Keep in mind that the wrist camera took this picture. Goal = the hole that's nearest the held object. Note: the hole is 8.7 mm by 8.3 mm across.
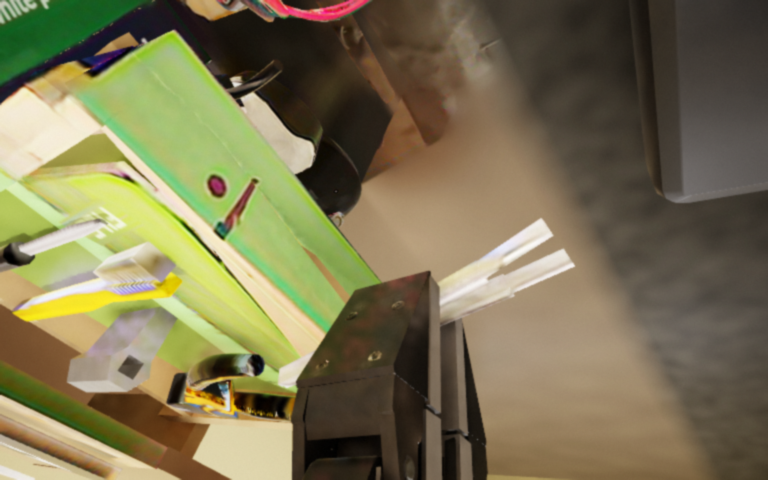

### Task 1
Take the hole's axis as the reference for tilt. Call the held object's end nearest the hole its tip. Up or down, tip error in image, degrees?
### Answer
Down 19°
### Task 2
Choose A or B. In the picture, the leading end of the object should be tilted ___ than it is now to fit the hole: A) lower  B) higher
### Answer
B
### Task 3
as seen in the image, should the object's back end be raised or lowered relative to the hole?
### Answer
it should be lowered.
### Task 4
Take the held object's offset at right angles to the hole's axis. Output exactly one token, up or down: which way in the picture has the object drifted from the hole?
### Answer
down
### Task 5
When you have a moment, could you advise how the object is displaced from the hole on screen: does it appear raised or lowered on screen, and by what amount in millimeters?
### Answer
Lowered, 7.3 mm
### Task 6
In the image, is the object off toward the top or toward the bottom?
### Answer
Bottom
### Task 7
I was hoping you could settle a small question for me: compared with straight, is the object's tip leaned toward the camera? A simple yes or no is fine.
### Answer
Yes
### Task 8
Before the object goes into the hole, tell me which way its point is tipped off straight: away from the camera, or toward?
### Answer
Toward
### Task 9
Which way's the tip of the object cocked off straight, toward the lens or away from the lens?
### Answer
Toward
